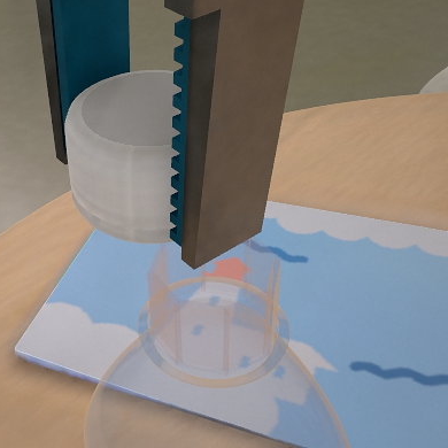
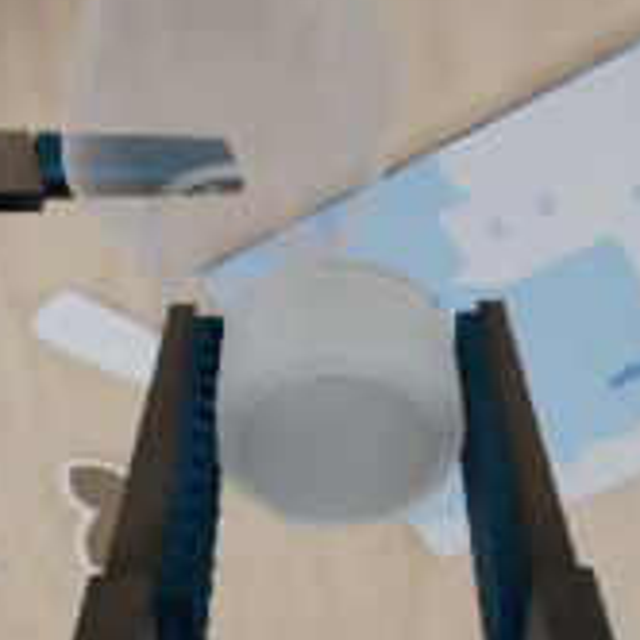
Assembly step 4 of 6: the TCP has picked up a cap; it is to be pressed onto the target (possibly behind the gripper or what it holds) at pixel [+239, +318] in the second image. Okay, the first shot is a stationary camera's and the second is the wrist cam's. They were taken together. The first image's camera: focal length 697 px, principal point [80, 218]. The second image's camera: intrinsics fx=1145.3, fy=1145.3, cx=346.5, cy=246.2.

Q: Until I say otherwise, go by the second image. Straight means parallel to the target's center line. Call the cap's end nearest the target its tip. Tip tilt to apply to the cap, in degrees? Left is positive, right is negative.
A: +5°
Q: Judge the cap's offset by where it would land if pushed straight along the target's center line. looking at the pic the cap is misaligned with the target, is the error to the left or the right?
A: to the right
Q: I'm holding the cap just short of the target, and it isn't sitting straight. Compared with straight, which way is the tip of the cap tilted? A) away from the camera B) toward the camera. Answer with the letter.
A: A
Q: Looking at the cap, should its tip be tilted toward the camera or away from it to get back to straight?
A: toward
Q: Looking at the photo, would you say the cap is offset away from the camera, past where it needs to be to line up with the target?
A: No
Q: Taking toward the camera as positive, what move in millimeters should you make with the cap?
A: -4 mm
